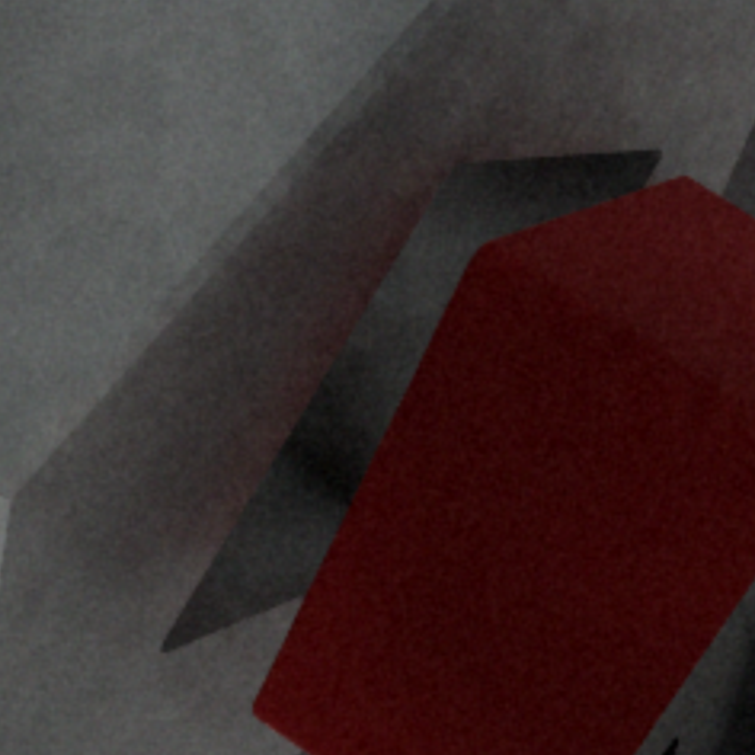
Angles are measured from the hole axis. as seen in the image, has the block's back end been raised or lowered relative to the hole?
it's been raised.

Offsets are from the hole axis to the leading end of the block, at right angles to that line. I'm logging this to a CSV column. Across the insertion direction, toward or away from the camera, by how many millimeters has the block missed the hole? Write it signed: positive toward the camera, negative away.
4.1
